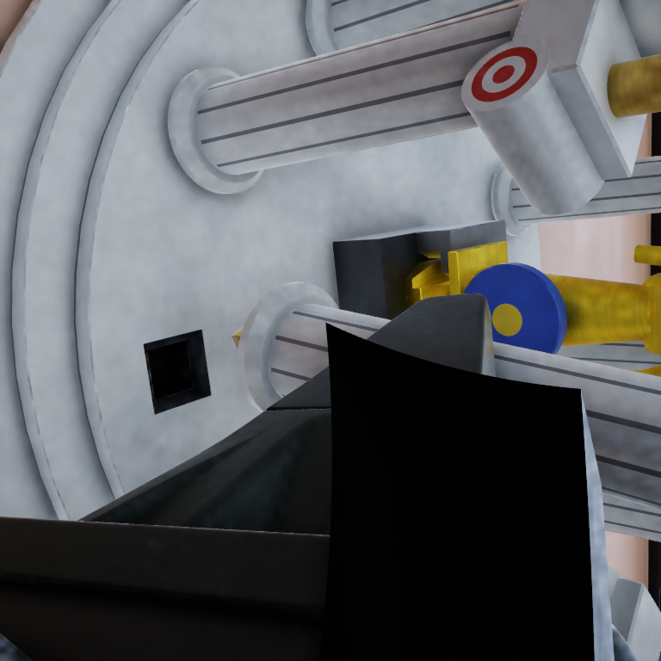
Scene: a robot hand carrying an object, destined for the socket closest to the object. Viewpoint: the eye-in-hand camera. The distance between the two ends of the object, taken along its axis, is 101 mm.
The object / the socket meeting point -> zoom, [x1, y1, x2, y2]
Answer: [20, 190, 330, 500]
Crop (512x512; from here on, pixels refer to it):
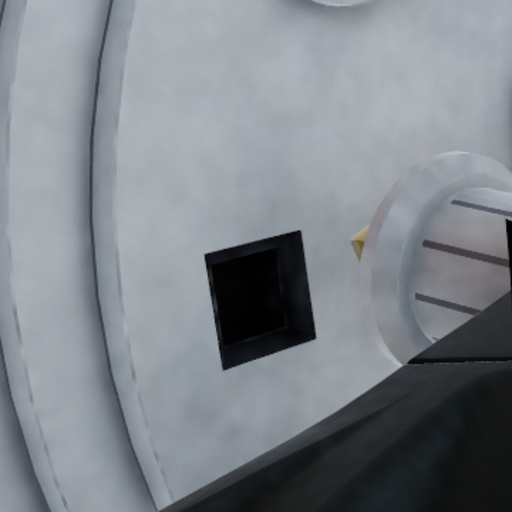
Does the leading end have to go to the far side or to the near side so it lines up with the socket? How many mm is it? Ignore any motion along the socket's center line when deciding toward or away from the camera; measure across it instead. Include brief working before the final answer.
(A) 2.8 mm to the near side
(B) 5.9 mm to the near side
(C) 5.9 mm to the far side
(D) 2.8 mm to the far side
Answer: Leading end at (378, 246), socket at (263, 298)
Gap along the axis ≈ 14.8 mm
Pushed straight in, it lands at (305, 241)
Its miss has a component of 35.9 px to the far side
Scale that way ≈ 6.09 px/mm
Offset = 35.9 / 6.09 = 5.9 mm
So: B
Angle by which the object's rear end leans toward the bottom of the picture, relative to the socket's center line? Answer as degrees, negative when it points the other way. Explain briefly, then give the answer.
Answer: Leading end at (378, 246)
20 mm back along its center line: (489, 274)
If it were straight, that would be at (493, 254)
The difference has a component of 20.0 px toward the bottom of the picture
At about 8.66 px/mm, that's 20.0 / 8.66 = 2.3 mm
Its rear end leans asin(2.3 / 20) = 7° that way, so its leading end points toward the top of the picture
So: 7
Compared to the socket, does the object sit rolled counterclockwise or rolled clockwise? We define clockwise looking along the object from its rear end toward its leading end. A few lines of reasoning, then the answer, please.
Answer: Across its leading end, its midline runs from (355, 264) to (400, 228)
Matched to the socket, that would run from (352, 253) to (402, 239)
So it's rolled about 23° counterclockwise
So: Counterclockwise
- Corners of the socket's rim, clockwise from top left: (208, 257), (299, 233), (313, 336), (225, 366)
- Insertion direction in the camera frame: [-0.74, -0.04, 0.67]
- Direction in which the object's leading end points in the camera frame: [-0.72, -0.15, 0.68]
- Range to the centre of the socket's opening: 15.7 cm
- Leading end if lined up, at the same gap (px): (335, 307)
